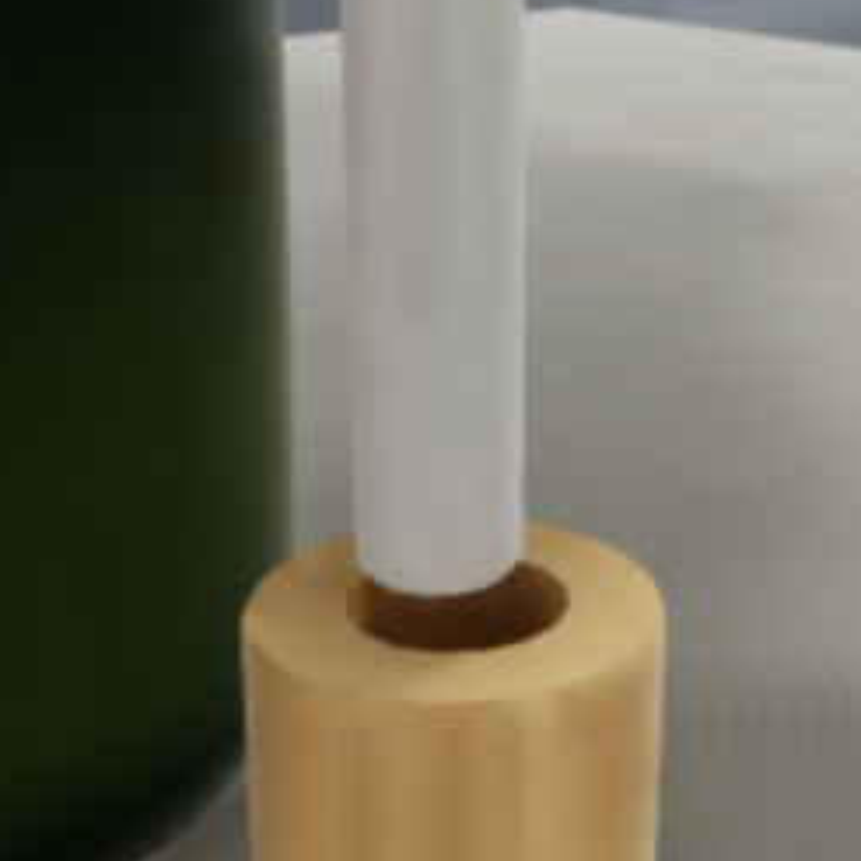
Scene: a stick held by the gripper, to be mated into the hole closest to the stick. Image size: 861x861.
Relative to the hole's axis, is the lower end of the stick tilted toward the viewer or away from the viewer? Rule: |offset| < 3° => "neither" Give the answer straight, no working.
neither
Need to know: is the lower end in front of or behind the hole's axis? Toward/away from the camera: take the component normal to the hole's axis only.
in front
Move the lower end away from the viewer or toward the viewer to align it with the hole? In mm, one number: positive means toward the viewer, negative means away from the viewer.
-1.6
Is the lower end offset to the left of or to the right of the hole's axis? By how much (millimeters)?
left, 0.9 mm
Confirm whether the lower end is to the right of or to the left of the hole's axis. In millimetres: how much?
left, 0.9 mm
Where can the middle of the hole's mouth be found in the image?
(458, 600)
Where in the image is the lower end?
(440, 565)
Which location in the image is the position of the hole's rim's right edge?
(570, 597)
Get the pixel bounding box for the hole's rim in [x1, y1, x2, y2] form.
[345, 553, 569, 653]
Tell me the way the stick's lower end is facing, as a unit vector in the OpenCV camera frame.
[-0.05, 0.95, 0.31]
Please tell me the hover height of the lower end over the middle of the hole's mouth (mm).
2.7 mm
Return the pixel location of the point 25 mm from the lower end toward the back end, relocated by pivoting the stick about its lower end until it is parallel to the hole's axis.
(438, 48)
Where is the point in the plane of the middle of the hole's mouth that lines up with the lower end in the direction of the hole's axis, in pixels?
(440, 615)
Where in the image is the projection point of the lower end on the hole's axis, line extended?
(458, 551)
